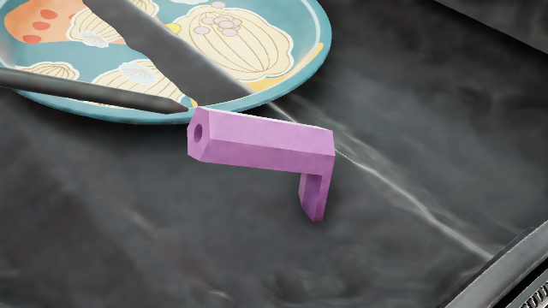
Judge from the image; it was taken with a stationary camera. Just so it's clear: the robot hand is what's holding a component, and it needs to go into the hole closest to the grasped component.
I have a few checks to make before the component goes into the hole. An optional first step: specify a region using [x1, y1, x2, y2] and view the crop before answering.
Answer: [90, 40, 230, 180]
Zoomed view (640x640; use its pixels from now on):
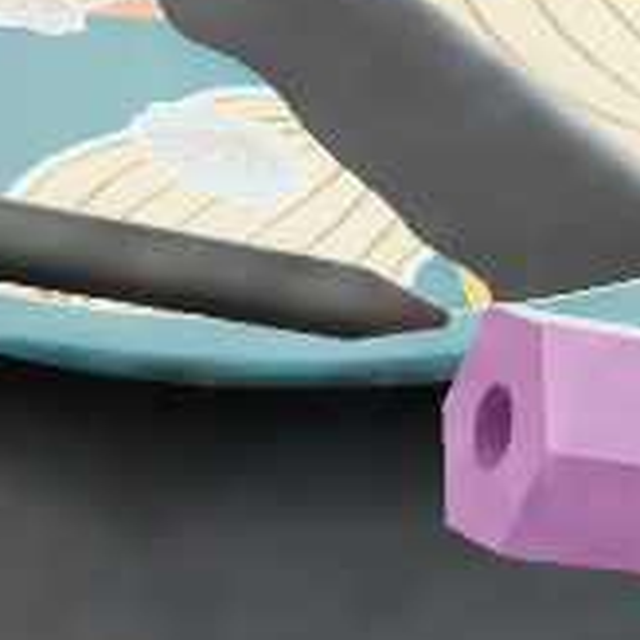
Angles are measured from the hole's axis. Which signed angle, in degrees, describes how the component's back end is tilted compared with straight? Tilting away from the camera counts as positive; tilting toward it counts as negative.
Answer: -4°
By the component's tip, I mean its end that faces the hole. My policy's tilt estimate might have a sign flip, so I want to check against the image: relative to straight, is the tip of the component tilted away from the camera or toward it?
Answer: The tip is tilted away from the camera.
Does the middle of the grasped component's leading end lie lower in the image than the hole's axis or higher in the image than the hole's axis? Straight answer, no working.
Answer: Higher
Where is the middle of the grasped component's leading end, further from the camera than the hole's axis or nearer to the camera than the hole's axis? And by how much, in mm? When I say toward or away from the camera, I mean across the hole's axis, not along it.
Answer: 3.2 mm further
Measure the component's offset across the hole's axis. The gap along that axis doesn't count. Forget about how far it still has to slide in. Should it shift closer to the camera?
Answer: Yes
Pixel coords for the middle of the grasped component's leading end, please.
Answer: (444, 318)
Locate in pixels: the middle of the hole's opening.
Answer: (493, 427)
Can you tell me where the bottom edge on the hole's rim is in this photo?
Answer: (486, 471)
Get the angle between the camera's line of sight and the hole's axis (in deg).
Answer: 66
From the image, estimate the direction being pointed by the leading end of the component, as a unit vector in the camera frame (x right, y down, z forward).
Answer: [0.80, 0.11, 0.60]
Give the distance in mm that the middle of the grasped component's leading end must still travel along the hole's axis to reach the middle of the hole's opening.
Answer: 3.3 mm
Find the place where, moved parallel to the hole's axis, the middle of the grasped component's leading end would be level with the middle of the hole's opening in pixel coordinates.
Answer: (488, 325)
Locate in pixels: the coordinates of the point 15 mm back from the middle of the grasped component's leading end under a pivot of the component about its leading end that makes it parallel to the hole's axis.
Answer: (236, 283)
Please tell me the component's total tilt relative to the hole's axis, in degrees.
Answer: 4
